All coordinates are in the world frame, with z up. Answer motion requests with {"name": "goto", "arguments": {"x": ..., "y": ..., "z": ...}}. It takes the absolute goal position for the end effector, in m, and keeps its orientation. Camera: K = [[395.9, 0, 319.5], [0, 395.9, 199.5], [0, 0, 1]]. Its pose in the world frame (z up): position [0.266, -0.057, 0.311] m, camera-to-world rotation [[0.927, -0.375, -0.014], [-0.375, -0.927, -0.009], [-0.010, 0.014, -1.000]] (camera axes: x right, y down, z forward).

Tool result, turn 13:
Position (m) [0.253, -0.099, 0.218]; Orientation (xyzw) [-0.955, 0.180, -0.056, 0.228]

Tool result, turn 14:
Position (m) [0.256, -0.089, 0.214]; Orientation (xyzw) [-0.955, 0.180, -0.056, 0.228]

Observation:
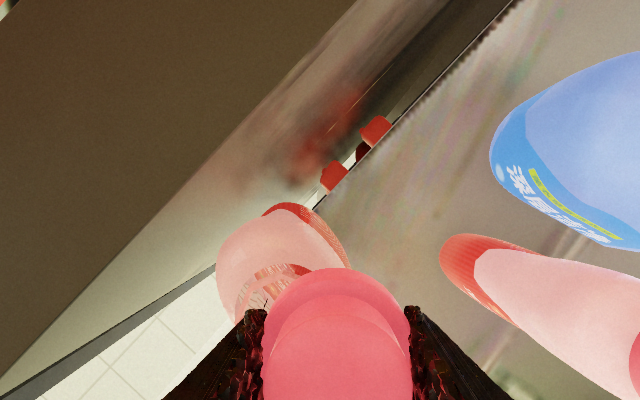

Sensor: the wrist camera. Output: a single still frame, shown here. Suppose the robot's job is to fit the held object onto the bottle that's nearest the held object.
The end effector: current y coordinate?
-0.089 m
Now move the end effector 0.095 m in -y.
{"name": "goto", "arguments": {"x": 0.256, "y": -0.184, "z": 0.214}}
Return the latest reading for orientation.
[-0.955, 0.180, -0.056, 0.228]
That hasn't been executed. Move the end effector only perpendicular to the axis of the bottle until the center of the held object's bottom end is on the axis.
{"name": "goto", "arguments": {"x": 0.240, "y": -0.087, "z": 0.214}}
